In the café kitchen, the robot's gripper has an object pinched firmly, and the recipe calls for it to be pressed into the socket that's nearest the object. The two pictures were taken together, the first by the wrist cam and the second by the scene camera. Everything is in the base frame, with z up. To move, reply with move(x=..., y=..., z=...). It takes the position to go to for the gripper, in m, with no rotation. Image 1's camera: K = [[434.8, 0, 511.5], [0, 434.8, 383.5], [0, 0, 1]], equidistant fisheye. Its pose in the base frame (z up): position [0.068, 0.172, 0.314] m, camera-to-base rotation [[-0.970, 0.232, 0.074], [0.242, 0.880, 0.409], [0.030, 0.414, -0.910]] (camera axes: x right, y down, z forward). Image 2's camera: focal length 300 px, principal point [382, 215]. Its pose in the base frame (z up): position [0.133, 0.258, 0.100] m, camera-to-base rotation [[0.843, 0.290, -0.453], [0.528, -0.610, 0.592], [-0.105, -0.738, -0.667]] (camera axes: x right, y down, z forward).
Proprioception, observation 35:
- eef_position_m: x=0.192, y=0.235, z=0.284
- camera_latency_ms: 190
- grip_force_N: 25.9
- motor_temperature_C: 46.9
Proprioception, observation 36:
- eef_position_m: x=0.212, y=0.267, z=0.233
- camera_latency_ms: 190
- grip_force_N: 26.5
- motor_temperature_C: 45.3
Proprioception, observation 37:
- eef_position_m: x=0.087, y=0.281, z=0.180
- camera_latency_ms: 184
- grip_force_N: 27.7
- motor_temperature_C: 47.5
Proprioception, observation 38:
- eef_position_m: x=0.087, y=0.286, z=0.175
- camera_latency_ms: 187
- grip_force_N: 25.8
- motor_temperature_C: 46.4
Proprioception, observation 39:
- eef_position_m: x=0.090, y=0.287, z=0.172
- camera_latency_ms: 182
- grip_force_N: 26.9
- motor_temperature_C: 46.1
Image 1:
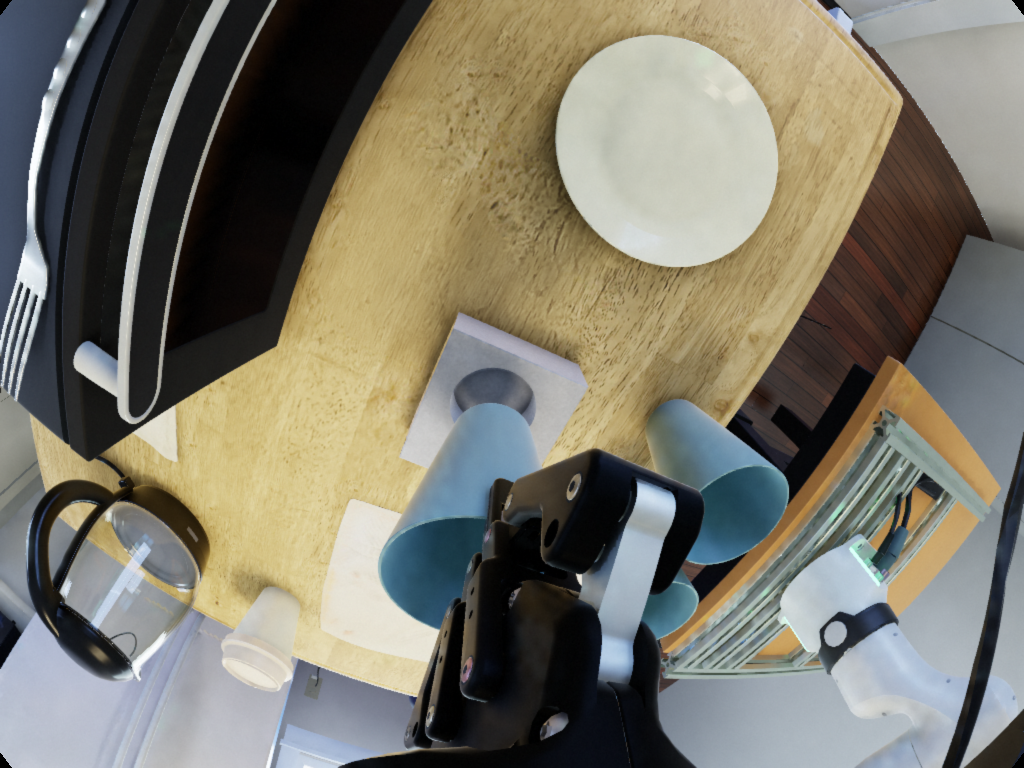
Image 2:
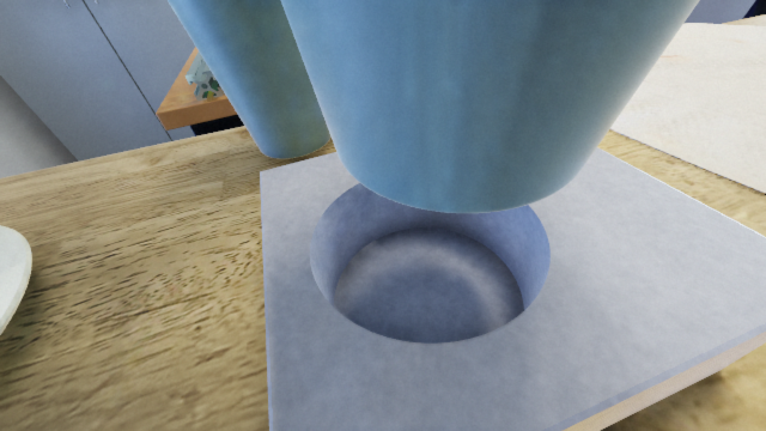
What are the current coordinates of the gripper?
x=0.090, y=0.287, z=0.172
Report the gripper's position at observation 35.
x=0.192, y=0.235, z=0.284
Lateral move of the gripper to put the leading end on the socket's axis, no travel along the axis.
move(x=0.087, y=0.278, z=0.172)
